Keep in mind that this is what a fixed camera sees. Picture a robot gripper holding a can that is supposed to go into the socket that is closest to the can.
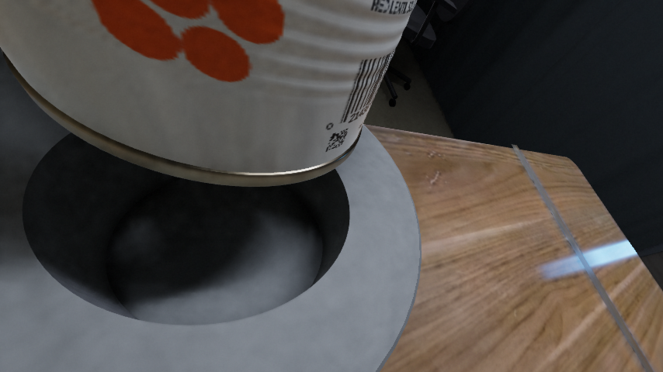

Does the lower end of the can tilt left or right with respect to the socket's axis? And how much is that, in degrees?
1° right

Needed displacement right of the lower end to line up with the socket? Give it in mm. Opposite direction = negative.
-1.7

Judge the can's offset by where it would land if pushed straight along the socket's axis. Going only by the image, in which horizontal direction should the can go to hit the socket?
Leftward

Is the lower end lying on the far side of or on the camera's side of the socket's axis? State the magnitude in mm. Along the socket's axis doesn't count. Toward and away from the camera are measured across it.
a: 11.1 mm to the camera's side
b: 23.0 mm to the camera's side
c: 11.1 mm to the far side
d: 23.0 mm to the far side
d

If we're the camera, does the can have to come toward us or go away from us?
toward us

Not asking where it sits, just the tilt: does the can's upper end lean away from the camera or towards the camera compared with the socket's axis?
away

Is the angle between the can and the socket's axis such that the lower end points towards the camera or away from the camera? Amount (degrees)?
4° towards
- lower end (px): (237, 85)
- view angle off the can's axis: 56°

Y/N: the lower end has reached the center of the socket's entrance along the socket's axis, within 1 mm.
no
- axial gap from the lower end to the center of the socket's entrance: 17.0 mm
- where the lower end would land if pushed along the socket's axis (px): (238, 132)
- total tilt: 4°
